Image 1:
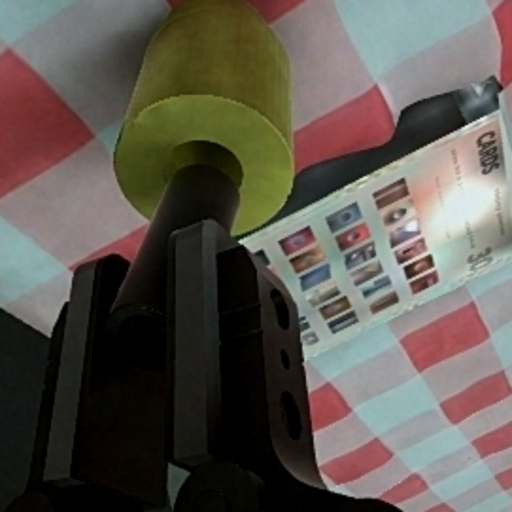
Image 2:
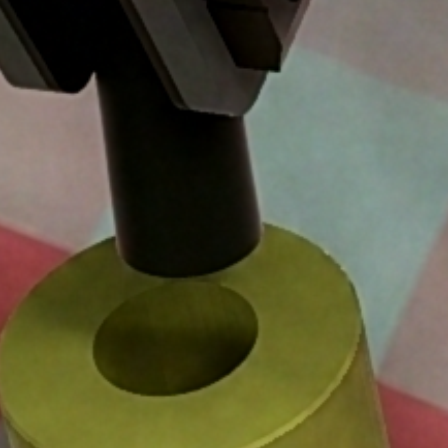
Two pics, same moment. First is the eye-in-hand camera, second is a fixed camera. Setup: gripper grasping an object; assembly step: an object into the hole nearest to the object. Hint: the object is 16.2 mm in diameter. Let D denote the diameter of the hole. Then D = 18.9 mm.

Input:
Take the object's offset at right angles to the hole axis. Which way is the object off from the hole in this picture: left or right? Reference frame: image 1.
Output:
right

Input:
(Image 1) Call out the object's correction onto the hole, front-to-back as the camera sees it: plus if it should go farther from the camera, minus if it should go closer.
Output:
+4.1 mm

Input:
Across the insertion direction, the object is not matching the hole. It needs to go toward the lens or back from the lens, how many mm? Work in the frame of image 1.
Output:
Back from the lens, 4.1 mm.

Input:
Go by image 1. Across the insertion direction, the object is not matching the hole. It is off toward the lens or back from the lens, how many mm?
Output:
Toward the lens, 4.1 mm.

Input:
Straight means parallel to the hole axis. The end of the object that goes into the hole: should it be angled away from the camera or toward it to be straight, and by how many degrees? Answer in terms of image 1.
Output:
Toward the camera, 7.3°

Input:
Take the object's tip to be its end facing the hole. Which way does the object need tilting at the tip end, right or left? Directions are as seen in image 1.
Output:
Left
